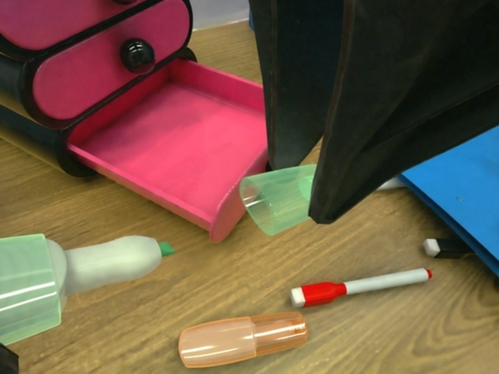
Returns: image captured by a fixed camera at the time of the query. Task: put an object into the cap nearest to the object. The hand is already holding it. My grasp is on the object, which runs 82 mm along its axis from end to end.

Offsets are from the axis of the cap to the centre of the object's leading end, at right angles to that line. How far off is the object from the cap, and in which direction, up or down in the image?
4 mm down
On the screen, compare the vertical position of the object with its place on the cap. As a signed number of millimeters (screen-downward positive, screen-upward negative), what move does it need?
-4 mm
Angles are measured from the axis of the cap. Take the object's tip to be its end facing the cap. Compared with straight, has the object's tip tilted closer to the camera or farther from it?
Farther from the camera.
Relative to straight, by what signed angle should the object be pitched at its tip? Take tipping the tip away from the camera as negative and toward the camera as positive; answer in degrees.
+9°
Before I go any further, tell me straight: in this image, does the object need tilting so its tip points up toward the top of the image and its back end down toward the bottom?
Yes
